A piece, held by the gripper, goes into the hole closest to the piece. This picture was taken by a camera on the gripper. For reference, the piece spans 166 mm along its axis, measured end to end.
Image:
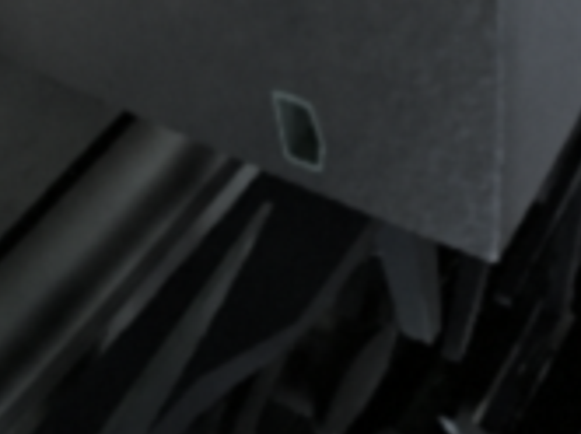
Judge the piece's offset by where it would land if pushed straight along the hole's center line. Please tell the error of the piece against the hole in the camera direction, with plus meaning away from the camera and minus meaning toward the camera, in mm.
-7.4 mm
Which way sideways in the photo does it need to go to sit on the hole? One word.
left
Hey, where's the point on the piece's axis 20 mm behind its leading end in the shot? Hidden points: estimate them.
[157, 385]
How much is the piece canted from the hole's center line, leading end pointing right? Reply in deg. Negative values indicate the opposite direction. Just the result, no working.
-8
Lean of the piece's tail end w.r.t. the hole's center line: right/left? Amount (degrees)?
Right, 8 degrees
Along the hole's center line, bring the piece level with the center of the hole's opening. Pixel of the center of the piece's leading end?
[341, 114]
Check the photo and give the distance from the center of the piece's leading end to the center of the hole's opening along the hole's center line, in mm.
12.4 mm
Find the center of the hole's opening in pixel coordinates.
[300, 133]
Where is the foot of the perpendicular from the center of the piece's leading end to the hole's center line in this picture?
[230, 216]
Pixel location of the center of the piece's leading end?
[268, 202]
